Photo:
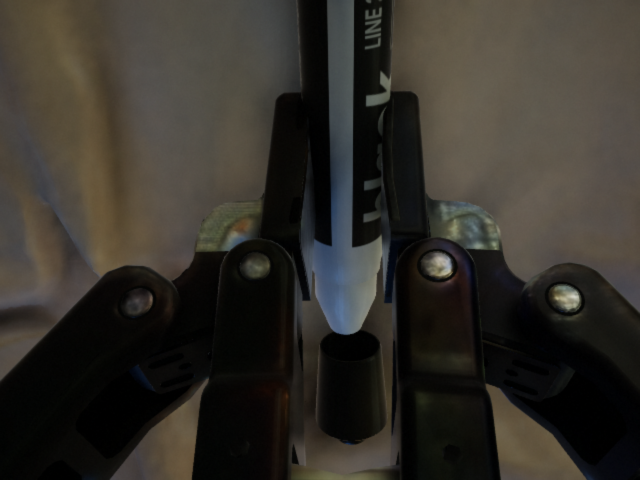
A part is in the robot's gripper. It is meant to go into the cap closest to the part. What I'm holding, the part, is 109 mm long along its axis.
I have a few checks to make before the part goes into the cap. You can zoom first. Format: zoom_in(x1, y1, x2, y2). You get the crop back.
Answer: zoom_in(180, 130, 470, 420)
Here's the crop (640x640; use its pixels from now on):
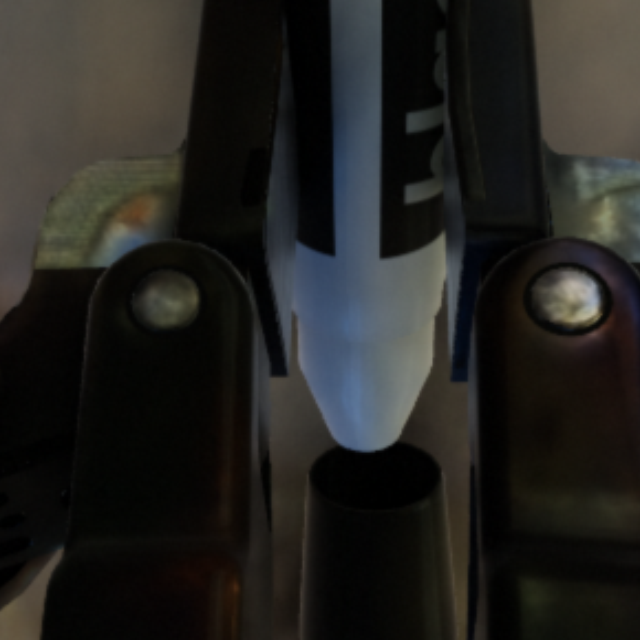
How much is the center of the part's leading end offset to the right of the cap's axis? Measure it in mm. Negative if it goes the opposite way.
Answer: -1.0
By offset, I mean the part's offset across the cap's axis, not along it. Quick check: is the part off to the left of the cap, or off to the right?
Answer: It's off to the left.
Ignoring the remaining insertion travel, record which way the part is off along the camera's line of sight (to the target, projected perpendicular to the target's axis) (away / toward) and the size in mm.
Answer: Toward, 2.8 mm
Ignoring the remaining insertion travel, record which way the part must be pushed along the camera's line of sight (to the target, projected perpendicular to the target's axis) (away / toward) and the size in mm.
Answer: Away, 2.8 mm
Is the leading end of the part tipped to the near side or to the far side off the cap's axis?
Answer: far side
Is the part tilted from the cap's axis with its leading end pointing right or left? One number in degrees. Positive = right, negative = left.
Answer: -1
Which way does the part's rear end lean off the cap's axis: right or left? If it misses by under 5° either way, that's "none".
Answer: none
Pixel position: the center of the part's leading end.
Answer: [365, 427]
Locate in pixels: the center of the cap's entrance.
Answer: [375, 474]
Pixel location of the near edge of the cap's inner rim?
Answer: [376, 511]
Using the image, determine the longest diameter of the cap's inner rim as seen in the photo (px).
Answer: 127 px
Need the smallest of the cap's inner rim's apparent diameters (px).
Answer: 70 px
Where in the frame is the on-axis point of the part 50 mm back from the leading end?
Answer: [365, 15]
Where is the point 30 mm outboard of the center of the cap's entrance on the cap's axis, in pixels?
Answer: [370, 236]
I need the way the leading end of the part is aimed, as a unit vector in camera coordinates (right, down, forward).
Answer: [0.02, 0.83, 0.56]
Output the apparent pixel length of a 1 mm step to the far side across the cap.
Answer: 4.8
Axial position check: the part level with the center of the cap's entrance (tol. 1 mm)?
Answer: no
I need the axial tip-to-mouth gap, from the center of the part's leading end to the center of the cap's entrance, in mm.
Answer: 8.0 mm
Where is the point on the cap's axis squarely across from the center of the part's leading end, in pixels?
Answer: [374, 414]
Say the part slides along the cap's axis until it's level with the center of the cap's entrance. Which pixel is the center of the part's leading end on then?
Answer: [367, 487]
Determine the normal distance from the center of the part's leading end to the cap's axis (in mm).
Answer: 2.9 mm
